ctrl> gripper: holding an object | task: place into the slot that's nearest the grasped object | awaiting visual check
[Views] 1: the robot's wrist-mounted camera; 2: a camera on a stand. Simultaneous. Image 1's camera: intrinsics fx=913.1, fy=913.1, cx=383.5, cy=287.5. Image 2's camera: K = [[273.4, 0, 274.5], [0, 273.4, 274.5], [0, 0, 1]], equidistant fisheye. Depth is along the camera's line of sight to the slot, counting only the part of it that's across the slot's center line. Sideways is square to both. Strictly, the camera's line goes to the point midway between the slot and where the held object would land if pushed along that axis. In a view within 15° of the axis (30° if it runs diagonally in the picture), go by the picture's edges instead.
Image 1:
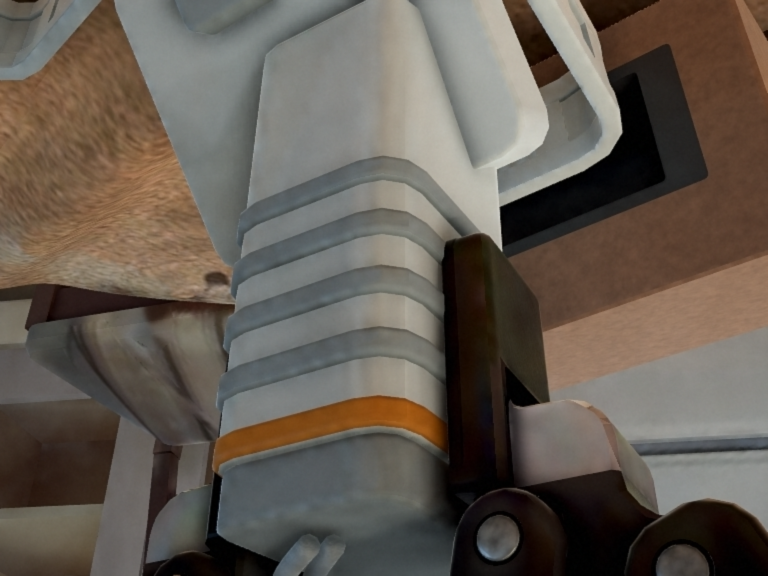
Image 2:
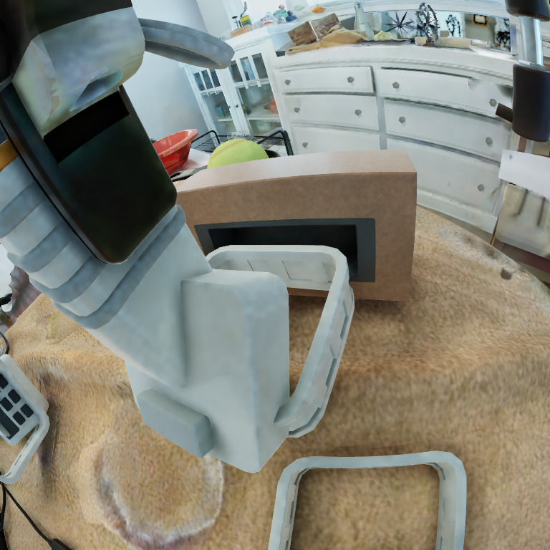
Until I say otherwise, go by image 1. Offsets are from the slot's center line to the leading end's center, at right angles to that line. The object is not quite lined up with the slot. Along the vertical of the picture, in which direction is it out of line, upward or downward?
Upward
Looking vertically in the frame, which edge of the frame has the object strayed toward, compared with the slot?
The top edge
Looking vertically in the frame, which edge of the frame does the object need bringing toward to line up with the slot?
The bottom edge
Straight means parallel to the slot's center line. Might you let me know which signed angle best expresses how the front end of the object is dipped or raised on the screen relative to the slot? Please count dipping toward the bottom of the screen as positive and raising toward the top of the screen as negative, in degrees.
+10.9°
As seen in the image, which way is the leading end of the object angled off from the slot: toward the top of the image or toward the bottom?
bottom
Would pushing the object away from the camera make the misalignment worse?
Yes
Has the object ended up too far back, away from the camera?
Yes
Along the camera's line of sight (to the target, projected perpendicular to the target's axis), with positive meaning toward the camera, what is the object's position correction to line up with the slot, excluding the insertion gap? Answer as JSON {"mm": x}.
{"mm": 4.5}
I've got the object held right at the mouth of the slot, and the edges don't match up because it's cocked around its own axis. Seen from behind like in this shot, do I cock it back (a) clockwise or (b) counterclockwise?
a
